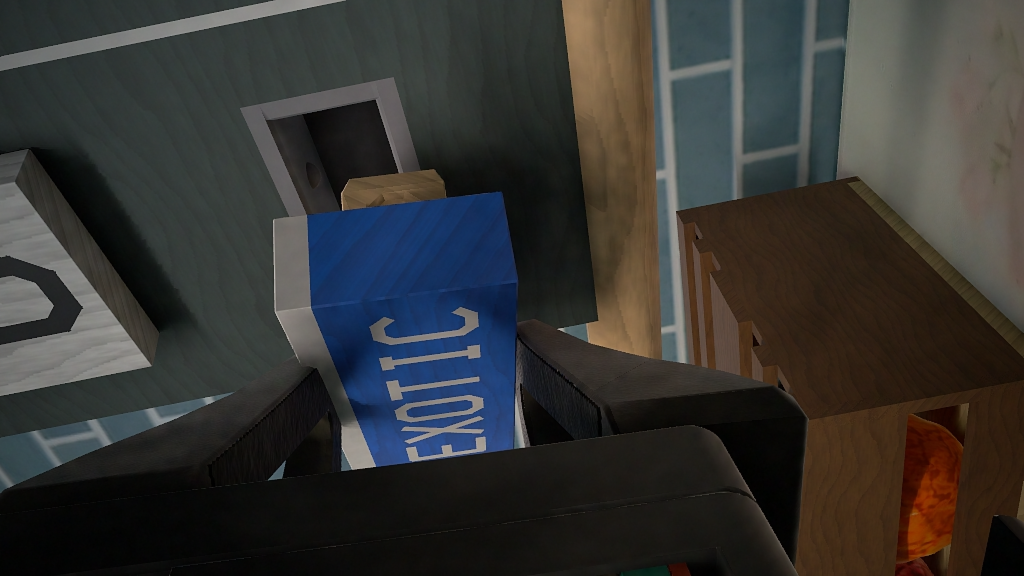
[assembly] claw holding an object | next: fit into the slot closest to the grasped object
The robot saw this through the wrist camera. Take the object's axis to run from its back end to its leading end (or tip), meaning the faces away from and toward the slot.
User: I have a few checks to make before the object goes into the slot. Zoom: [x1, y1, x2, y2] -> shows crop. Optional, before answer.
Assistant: [140, 0, 590, 450]
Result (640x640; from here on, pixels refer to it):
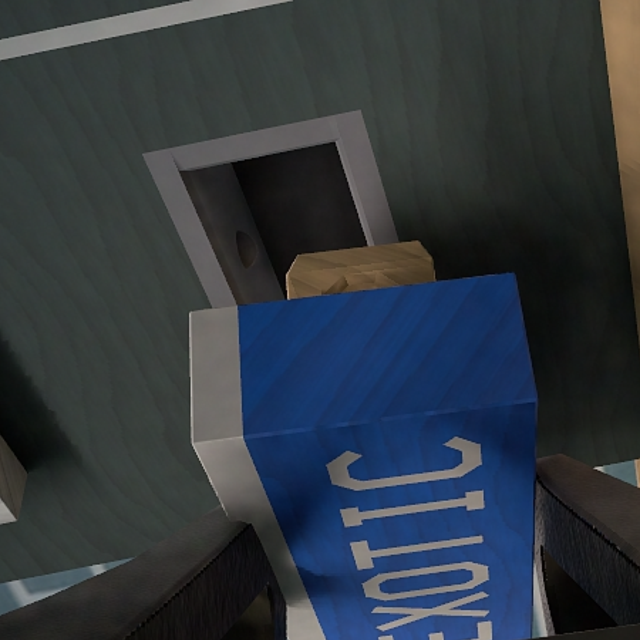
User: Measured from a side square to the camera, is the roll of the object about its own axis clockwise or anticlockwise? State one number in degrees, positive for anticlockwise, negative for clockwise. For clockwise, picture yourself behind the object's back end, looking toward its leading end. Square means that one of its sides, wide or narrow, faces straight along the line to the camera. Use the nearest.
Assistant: +3
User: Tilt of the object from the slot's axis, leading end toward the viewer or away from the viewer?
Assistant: toward
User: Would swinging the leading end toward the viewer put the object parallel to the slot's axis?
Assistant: no
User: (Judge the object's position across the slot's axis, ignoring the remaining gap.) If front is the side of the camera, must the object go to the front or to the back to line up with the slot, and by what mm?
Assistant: To the front, 2.7 mm.
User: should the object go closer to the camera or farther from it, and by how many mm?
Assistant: closer to the camera, 2.7 mm
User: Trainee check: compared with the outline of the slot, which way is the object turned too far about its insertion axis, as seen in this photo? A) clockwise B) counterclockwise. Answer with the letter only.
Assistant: A
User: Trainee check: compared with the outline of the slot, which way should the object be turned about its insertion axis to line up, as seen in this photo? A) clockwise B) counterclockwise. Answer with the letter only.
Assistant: B
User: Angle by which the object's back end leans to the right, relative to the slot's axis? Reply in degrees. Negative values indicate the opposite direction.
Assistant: +3
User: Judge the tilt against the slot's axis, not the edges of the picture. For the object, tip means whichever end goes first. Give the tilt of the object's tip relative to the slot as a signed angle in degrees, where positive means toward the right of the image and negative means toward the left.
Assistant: -3°
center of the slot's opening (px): (306, 280)
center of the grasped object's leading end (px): (373, 329)
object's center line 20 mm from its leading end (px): (387, 455)
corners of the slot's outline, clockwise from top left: (182, 173), (337, 141), (410, 370), (280, 396)
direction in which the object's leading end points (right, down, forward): [-0.15, -0.86, 0.49]
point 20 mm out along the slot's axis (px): (307, 380)
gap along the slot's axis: 7.4 mm
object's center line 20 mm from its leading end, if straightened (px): (380, 434)
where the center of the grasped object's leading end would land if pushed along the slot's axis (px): (371, 294)
